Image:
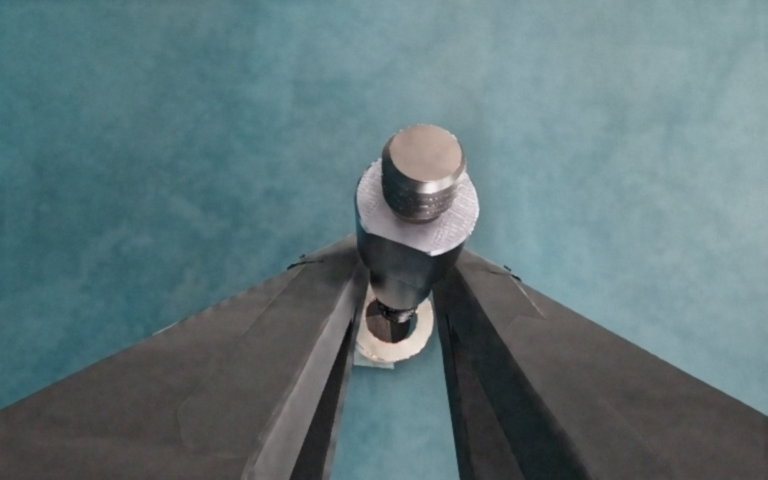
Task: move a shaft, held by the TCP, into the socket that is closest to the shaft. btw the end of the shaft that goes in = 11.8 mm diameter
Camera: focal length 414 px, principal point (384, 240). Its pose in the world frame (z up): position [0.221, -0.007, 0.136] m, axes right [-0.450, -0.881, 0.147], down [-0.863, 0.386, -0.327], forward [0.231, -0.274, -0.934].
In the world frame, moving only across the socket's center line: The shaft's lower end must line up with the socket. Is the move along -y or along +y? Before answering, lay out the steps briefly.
Move right ≈ -0.4 mm, along [-0.45, -0.89, 0.00]
Move down in the image ≈ 2.5 mm, along [-0.89, 0.45, 0.00]
y: -0.4 × -0.89 + 2.5 × 0.45 = 1.5 mm
Final answer: +y
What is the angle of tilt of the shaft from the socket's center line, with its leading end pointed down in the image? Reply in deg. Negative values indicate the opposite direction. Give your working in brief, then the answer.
Leading end at (397, 303)
50 mm back along its center line: (414, 215)
If it were straight, that would be at (450, 248)
The difference has a component of 32.8 px up in the image
At about 5.6 px/mm, that's 32.8 / 5.6 = 5.9 mm
Its tail end leans asin(5.9 / 50) = 7° that way, so its leading end points down in the image
Final answer: 7
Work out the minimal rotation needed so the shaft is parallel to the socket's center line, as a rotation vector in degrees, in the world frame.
[3, -9, 0]
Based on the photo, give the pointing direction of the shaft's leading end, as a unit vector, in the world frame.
[-0.16, -0.05, -0.99]
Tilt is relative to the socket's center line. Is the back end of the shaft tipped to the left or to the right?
left
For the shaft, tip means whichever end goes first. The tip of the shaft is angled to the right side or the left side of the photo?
It is angled to the right side.
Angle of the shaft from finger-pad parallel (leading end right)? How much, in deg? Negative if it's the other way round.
-1
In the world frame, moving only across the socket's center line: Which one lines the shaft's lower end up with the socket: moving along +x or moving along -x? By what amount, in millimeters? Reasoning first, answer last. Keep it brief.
Move right ≈ -0.4 mm, along [-0.45, -0.89, 0.00]
Move down in the image ≈ 2.5 mm, along [-0.89, 0.45, 0.00]
x: -0.4 × -0.45 + 2.5 × -0.89 = -2.0 mm
Final answer: 2.0 mm -x
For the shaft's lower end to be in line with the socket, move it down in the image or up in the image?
down
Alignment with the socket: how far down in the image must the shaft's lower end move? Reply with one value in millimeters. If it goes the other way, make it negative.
2.5
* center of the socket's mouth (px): (391, 316)
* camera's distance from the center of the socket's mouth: 12.3 cm
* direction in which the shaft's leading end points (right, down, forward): [-0.03, 0.44, 0.90]
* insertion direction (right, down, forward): [-0.15, 0.33, 0.93]
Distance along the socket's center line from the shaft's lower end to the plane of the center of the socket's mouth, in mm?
Unclear when looking along the axis: roughly 0 to 9 mm. A look from the side would help.
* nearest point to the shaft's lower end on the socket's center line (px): (395, 312)
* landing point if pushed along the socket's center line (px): (392, 308)
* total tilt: 10°
